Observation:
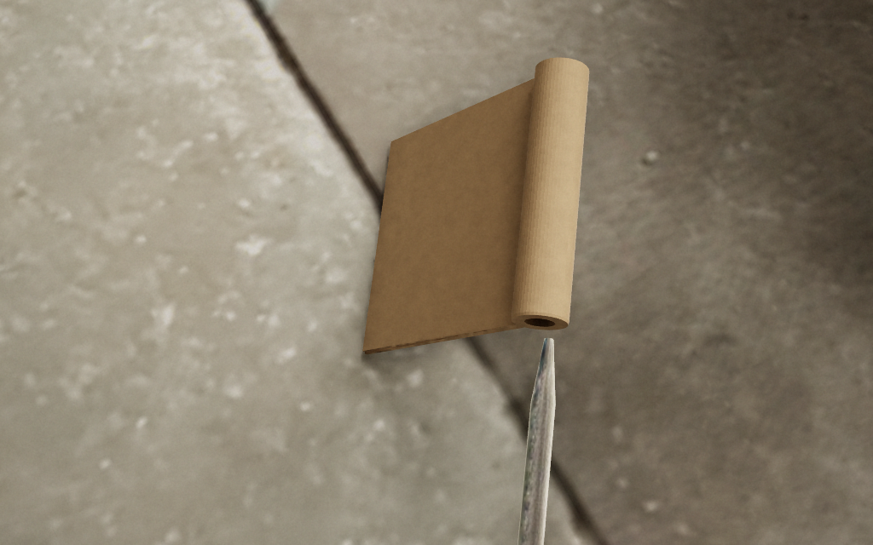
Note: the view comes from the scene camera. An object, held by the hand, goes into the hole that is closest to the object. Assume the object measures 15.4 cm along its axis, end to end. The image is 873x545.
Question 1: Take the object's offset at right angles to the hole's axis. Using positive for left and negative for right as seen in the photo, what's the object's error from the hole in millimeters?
-2.2 mm
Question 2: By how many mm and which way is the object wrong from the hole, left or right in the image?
2.2 mm right
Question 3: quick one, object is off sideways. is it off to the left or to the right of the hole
to the right
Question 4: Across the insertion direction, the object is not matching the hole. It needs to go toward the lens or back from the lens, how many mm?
Toward the lens, 9.8 mm.
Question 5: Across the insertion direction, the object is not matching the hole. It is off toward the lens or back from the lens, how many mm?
Back from the lens, 9.8 mm.
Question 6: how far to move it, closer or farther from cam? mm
closer, 9.8 mm
